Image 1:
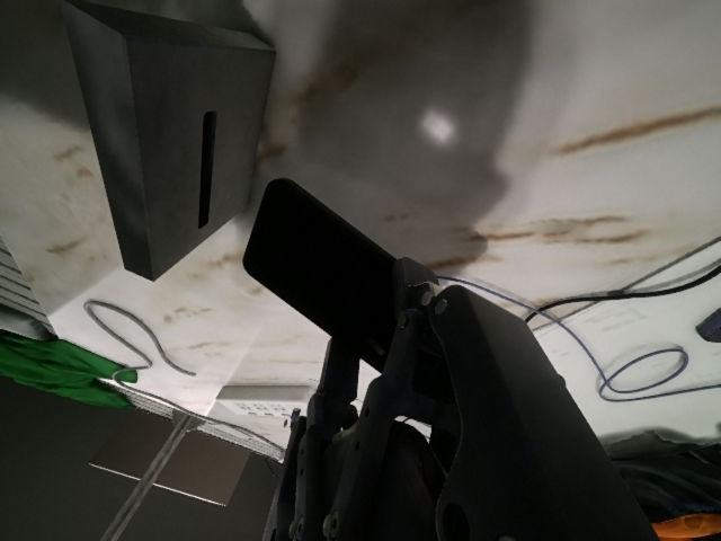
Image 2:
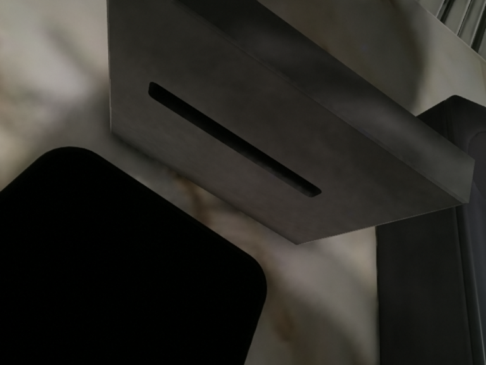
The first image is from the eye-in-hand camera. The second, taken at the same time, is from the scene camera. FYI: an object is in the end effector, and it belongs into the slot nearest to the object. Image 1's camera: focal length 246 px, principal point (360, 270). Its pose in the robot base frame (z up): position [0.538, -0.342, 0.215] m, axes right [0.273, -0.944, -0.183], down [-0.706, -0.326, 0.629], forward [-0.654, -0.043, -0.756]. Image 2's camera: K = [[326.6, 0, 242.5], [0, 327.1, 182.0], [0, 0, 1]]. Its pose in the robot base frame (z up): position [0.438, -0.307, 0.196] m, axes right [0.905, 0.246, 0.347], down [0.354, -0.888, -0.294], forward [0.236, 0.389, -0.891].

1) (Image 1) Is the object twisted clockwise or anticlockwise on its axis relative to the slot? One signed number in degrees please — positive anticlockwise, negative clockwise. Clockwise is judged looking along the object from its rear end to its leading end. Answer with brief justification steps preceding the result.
Across its leading end, its midline runs from (244, 260) to (272, 178)
Matched to the slot, that would run from (246, 259) to (269, 179)
So it's rolled about 4° clockwise
So: -4

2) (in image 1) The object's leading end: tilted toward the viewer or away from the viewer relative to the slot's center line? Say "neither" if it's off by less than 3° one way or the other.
away

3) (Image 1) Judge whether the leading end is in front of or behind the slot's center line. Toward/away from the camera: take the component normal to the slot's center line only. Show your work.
Image 1: leading end at (256, 224), slot at (206, 178)
Image 2: leading end at (174, 211), slot at (237, 143)
Let g be the gap along the axis, d the offset away from image 1's camera, and s the offset downward in image 1
s ≈ 10.0 mm
In image 1 it looks 31.3 mm out along the axis: 0.9 g + 0.44 d - 0.01 s = 31.3
In image 2 it looks -6.3 mm across the axis (right is positive): -0.71 d - 0.71 s = -6.3
Solving: g = 35.4 mm, d = -1.1 mm
So: in front
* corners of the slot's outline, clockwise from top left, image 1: (203, 112), (217, 110), (208, 223), (198, 230)
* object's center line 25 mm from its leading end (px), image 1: (290, 250)
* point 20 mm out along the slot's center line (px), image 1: (239, 196)
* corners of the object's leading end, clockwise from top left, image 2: (82, 140), (265, 262), (251, 269), (78, 156)
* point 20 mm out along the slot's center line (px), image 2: (212, 187)
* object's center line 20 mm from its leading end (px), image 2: (138, 269)
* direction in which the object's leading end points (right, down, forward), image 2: [0.35, -0.70, 0.62]
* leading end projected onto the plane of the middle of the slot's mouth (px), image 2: (226, 124)
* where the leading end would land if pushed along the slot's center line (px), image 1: (197, 193)

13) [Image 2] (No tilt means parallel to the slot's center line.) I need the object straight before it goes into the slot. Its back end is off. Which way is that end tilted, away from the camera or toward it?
Toward the camera.

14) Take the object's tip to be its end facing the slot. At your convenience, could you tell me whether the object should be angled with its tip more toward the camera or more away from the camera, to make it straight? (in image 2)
Toward
